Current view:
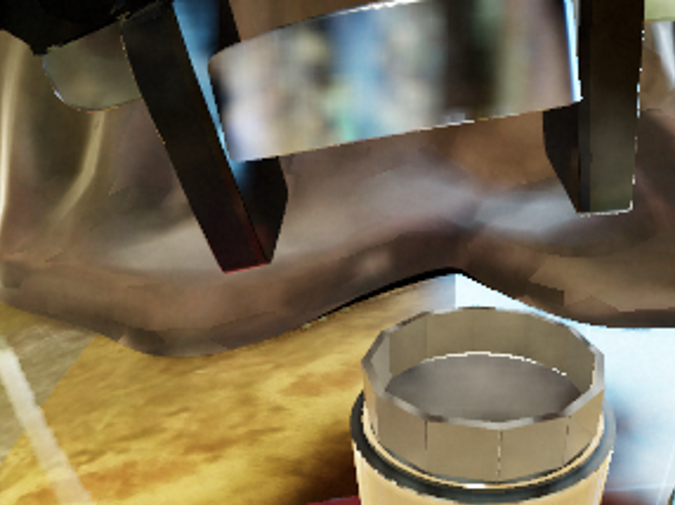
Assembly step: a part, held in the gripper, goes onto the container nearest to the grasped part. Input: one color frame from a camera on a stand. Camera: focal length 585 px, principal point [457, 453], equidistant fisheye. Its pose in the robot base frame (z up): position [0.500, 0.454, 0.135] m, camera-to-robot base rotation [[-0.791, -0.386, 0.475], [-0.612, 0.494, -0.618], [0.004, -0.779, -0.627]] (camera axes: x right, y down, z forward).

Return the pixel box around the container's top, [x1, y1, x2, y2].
[361, 305, 607, 428]
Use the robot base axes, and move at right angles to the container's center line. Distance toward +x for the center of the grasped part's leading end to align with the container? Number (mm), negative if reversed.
-7.0
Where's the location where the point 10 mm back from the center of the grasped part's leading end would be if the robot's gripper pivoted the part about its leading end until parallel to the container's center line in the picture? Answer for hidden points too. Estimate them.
[402, 39]
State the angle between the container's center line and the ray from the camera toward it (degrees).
61 deg
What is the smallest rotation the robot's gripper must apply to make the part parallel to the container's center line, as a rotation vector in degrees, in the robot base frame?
[4, -7, 0]
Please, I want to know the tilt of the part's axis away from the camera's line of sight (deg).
86 deg
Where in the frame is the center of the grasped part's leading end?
[403, 116]
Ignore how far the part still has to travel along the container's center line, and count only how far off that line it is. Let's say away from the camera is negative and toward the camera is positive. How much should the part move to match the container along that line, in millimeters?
-2.7 mm
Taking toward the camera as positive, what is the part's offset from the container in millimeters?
2.7 mm
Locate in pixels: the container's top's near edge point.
[493, 429]
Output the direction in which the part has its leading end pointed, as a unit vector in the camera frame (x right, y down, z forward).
[0.14, 0.78, 0.61]
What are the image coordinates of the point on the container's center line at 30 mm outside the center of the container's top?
[491, 159]
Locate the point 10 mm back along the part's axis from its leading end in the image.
[390, 40]
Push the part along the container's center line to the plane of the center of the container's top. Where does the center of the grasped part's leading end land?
[412, 365]
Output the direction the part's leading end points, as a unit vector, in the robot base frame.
[-0.12, -0.07, -0.99]
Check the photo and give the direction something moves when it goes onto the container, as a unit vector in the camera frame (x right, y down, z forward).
[0.00, 0.78, 0.63]
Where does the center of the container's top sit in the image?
[485, 355]
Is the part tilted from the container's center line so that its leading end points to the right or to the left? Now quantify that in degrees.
right, 8 deg
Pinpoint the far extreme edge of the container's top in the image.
[480, 305]
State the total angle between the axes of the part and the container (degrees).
8 deg
